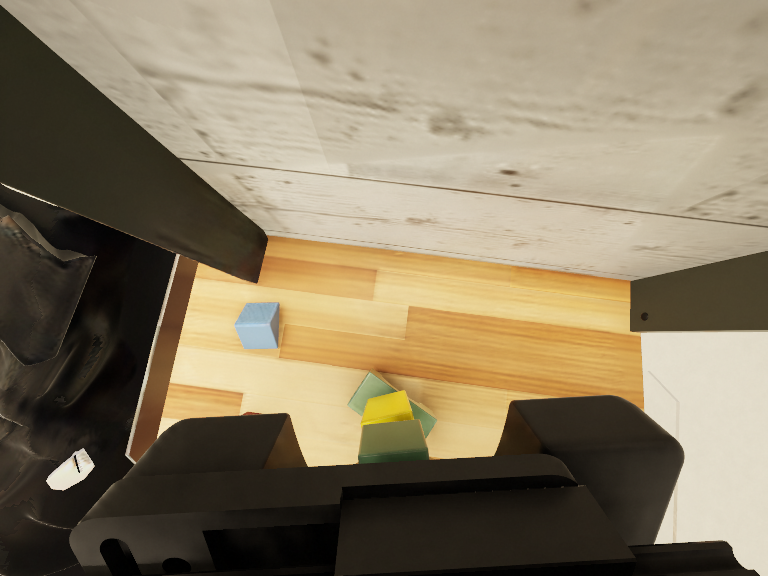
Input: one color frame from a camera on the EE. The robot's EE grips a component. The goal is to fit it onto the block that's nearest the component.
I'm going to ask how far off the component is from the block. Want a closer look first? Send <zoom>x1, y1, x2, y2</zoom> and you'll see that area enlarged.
<zoom>330, 390, 460, 520</zoom>
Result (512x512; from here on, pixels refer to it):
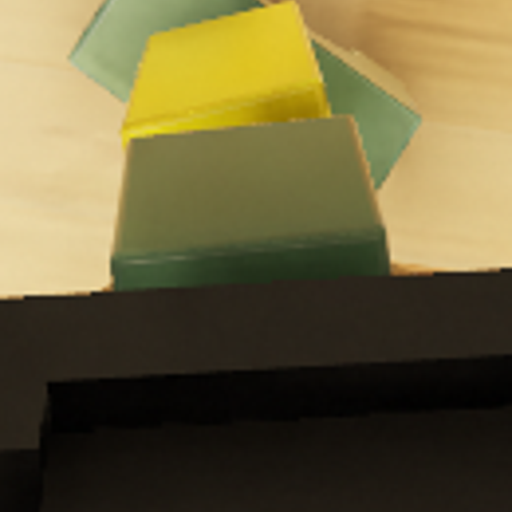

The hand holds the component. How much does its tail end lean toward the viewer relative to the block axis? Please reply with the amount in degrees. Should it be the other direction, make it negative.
-8.3

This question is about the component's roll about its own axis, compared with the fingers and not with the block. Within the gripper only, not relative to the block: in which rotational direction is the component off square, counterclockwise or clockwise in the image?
Counterclockwise

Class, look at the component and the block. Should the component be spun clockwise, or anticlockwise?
anticlockwise

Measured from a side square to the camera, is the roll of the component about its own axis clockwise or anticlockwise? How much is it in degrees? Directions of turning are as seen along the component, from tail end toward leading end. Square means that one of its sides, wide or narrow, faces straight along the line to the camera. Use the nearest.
anticlockwise, 1.0°

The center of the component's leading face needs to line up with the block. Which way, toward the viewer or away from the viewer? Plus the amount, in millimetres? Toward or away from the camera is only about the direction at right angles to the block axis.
toward, 0.3 mm
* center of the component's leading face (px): (250, 235)
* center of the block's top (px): (244, 211)
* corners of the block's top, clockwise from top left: (117, 127), (321, 77), (374, 297), (164, 350)
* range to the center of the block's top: 18.0 cm
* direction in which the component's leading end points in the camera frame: [-0.01, 0.01, 1.00]
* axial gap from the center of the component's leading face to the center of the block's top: 7.7 mm
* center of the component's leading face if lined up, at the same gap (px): (245, 233)
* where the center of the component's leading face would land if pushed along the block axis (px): (249, 214)
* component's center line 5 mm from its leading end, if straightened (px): (251, 250)
